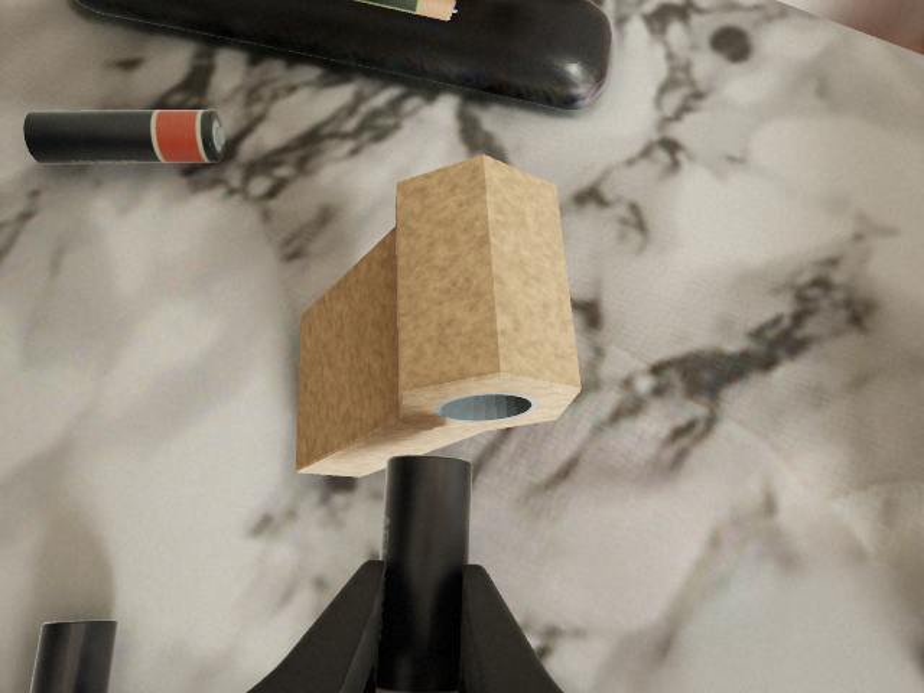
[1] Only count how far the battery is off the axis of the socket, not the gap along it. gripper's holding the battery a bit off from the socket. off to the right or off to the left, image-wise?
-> to the left

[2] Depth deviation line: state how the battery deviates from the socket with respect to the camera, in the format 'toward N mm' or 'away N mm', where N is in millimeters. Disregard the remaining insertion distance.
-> away 1.6 mm

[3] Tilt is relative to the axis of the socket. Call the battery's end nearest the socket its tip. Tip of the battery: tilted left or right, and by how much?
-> Right by 5°

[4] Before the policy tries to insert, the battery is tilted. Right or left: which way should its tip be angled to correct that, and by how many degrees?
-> Left, 5 degrees

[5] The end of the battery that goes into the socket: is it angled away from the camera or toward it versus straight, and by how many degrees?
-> Toward the camera, 5°

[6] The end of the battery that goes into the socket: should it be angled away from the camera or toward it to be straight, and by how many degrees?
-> Away from the camera, 5°
